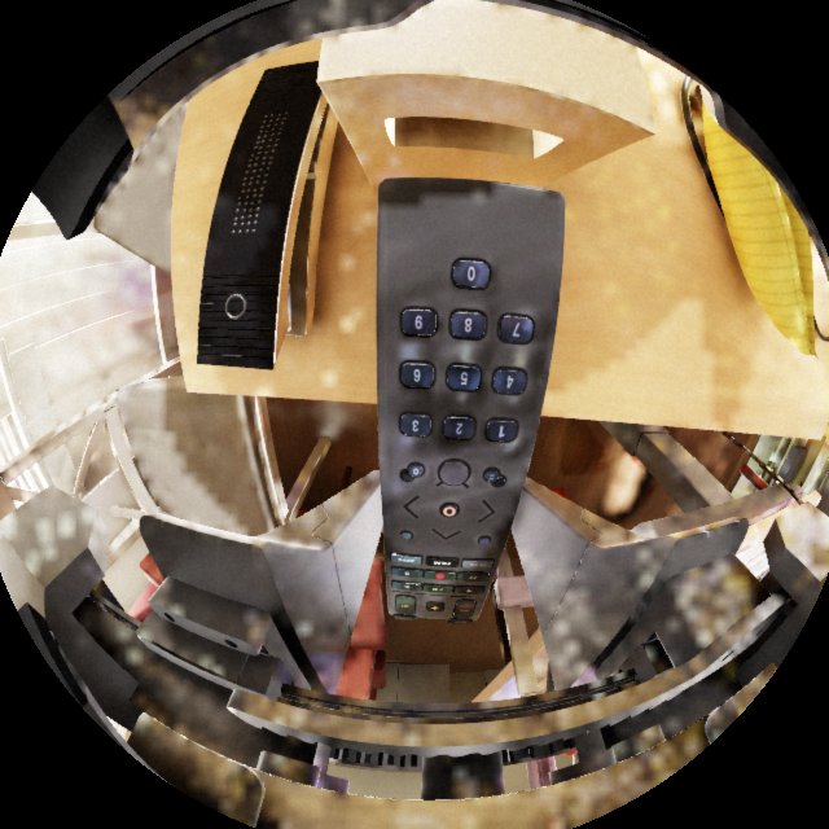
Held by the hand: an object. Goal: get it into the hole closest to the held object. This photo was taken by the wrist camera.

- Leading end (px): (471, 188)
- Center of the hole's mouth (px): (472, 136)
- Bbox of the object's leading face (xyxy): [380, 175, 560, 204]
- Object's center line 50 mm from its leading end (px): (462, 373)
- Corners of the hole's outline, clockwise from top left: (383, 117), (566, 138), (537, 159), (389, 146)
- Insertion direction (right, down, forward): [0.01, -0.89, -0.45]
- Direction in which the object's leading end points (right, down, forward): [0.03, -0.90, -0.43]
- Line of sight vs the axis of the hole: 64 degrees
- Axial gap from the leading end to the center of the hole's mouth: 20.1 mm
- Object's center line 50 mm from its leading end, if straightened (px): (465, 371)
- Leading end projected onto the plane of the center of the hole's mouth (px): (470, 122)
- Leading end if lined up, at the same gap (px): (472, 196)
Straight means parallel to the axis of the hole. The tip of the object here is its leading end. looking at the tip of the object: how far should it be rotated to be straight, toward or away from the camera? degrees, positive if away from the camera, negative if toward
-2°
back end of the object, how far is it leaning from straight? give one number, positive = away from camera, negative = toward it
-2°
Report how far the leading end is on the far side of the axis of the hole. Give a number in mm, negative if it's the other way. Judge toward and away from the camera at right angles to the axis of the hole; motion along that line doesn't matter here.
-9.2
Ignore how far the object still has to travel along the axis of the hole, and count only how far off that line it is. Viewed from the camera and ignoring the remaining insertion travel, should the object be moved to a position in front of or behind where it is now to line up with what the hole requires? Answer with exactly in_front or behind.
behind
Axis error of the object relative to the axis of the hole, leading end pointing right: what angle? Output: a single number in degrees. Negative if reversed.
1
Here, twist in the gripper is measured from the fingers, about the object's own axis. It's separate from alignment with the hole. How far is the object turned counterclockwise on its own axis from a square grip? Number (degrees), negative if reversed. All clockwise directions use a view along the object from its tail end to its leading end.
4
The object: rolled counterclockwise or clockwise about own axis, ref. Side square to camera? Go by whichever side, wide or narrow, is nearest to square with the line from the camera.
Clockwise
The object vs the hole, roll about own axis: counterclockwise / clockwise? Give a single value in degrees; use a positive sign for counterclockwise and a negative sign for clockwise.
6
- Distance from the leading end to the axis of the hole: 9.2 mm
